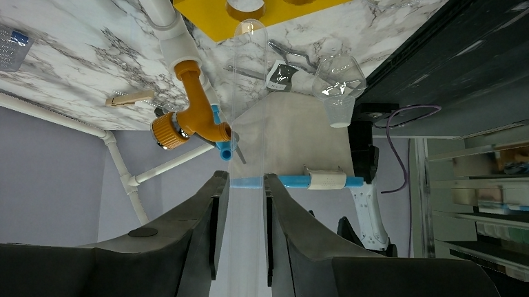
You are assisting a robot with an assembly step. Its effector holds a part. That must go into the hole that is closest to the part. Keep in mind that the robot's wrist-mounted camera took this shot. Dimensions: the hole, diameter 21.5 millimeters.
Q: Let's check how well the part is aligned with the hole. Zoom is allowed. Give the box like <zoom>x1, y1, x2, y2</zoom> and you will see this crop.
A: <zoom>160, 0, 310, 150</zoom>
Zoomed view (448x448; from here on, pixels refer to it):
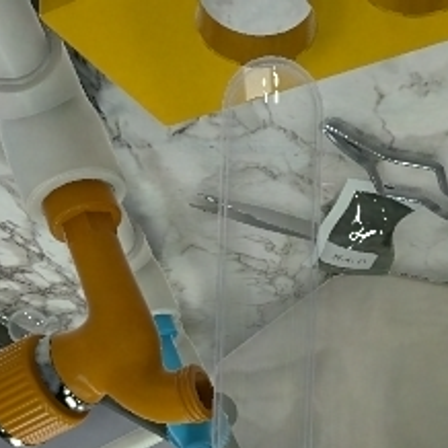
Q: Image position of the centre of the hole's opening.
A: (256, 26)
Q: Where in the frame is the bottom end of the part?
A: (274, 61)
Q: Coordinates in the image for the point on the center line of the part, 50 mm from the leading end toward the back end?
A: (266, 325)
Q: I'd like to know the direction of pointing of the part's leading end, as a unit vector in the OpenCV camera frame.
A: [0.04, -1.00, -0.07]
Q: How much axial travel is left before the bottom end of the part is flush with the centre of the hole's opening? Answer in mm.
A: 3.4 mm
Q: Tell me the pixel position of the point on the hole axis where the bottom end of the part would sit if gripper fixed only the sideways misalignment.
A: (255, 43)
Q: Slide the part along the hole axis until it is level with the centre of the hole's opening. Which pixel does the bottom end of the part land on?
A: (275, 45)
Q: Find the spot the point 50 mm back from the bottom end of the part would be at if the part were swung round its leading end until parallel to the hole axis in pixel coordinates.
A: (272, 312)
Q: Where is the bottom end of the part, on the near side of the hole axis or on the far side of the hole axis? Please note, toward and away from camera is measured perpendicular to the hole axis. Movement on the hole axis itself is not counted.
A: Far side
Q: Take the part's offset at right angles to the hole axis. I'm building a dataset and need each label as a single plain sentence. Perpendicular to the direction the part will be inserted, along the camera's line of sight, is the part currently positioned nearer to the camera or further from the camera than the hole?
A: It is positioned further from the camera.
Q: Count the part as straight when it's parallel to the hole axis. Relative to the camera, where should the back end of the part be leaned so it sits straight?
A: Toward the camera
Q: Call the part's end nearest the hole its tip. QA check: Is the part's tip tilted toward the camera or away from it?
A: The tip is tilted 13° toward the camera.
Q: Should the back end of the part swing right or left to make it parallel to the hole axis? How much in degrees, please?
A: Right, 1°
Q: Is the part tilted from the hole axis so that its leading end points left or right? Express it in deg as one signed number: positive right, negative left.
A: +1
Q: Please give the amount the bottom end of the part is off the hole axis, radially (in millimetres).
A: 5.9 mm
